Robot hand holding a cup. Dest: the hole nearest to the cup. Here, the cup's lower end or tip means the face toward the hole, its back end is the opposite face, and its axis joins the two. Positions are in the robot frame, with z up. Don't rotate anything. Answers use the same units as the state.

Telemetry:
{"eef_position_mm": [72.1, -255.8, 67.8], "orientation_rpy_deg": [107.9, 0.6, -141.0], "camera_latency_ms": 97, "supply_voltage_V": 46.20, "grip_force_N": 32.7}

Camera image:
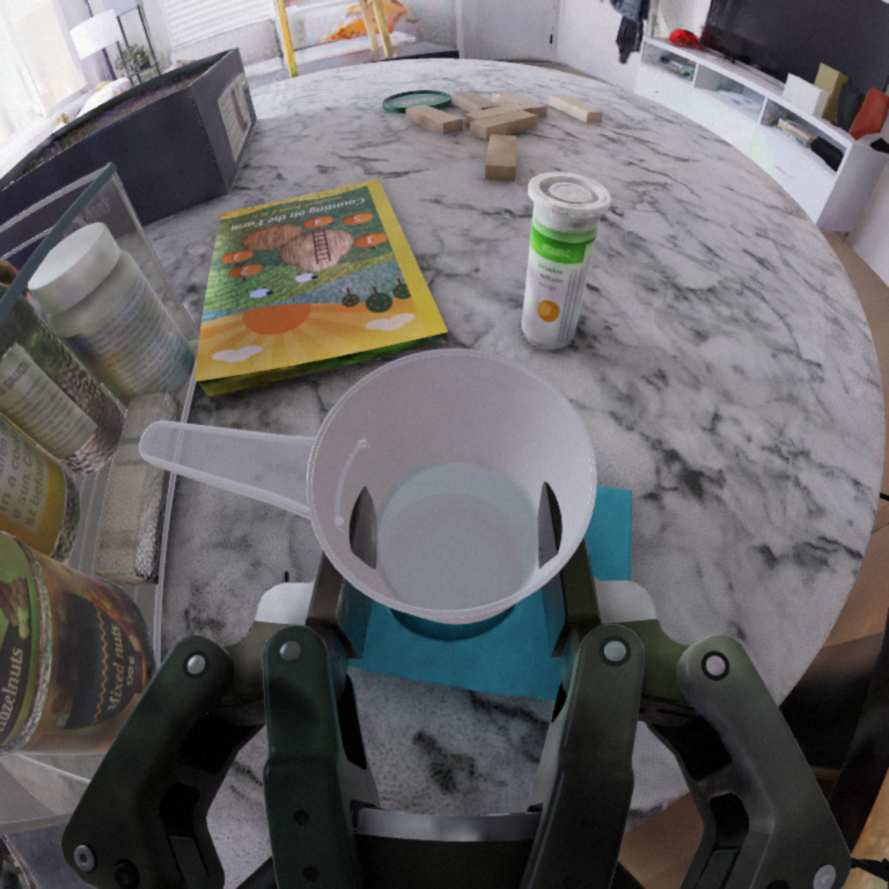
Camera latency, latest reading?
97 ms
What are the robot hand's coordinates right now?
[72.1, -255.8, 67.8]
